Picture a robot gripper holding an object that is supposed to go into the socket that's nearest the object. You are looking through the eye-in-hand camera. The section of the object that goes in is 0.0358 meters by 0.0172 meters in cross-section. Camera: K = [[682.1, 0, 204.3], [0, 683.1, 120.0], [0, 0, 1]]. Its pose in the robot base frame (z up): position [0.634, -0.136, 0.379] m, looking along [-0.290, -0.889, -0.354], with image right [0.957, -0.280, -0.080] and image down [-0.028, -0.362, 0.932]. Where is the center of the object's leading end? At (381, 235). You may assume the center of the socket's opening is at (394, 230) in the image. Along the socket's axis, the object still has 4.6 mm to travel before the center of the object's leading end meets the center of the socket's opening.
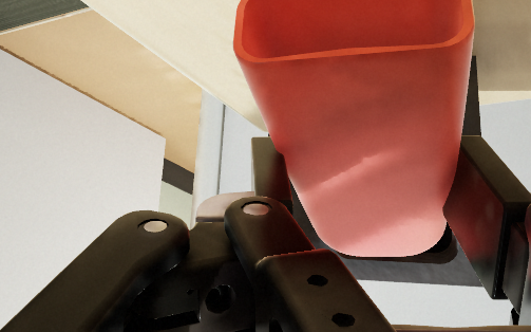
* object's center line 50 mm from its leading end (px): (369, 157)
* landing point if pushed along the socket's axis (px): (380, 232)
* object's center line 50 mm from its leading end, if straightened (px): (390, 277)
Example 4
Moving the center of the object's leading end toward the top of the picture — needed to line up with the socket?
yes
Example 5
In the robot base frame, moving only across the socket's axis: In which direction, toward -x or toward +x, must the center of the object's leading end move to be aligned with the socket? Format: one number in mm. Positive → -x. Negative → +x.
-4.2
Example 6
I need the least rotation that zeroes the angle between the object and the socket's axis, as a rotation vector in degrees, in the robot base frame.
[33, -1, -5]
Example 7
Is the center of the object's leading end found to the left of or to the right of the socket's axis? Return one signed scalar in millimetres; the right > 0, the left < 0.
-4.2
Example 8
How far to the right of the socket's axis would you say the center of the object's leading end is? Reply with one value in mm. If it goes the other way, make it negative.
-4.2
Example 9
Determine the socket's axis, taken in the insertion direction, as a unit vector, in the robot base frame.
[-0.08, -0.92, -0.39]
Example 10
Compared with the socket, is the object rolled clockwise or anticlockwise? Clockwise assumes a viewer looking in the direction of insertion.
anticlockwise
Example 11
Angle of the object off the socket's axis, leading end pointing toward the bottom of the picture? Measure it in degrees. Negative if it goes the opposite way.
33
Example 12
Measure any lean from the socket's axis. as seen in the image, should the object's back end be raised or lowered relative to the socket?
it should be lowered.
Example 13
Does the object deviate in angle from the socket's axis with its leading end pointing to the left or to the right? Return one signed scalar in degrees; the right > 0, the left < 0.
6
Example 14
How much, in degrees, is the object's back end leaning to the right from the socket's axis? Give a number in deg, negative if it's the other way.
-6
